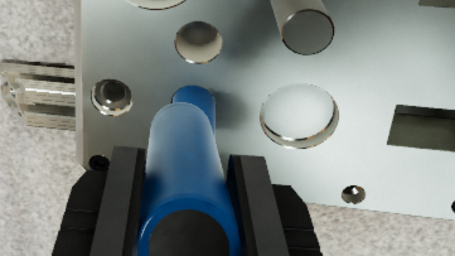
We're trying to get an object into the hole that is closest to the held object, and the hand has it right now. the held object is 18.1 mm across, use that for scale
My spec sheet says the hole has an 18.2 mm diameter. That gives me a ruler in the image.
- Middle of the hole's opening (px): (198, 42)
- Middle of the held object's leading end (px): (180, 131)
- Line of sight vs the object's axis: 18 degrees
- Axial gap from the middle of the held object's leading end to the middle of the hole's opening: 59.8 mm
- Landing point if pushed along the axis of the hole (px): (190, 41)
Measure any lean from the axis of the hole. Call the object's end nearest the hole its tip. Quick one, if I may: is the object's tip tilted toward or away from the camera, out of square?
Away
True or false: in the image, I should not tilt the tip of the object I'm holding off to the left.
True
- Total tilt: 19 degrees
